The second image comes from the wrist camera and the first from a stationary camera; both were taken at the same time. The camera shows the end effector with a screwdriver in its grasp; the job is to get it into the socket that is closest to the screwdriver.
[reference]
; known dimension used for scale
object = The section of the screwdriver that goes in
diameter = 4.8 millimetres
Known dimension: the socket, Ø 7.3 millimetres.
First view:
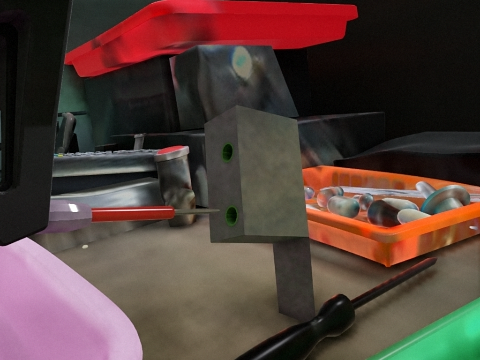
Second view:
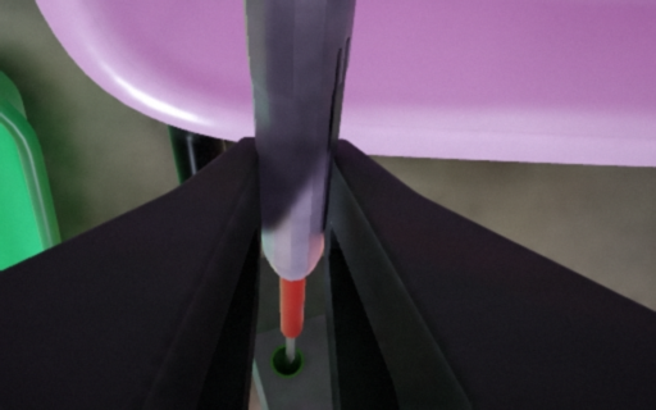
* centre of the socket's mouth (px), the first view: (231, 215)
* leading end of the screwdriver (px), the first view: (219, 210)
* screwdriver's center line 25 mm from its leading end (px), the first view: (164, 212)
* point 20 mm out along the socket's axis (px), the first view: (190, 213)
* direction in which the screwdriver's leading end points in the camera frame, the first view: [0.78, 0.01, 0.62]
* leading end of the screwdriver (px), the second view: (290, 361)
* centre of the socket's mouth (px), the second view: (287, 360)
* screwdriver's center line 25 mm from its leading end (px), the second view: (291, 323)
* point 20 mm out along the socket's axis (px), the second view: (289, 339)
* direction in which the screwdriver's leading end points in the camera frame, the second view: [-0.05, 0.52, 0.85]
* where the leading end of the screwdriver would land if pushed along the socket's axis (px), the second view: (290, 367)
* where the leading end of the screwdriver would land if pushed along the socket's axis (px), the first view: (230, 211)

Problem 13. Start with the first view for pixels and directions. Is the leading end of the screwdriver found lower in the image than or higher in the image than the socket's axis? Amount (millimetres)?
2 mm higher

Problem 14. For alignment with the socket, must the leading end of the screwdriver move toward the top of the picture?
no

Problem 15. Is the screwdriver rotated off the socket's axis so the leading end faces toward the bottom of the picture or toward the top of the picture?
up

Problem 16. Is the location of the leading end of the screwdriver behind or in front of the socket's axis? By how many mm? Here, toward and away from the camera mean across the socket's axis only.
1 mm behind

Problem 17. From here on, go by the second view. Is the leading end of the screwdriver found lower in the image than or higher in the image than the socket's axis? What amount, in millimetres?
2 mm lower

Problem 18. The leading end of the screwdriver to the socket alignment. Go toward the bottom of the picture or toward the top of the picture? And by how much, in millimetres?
2 mm up
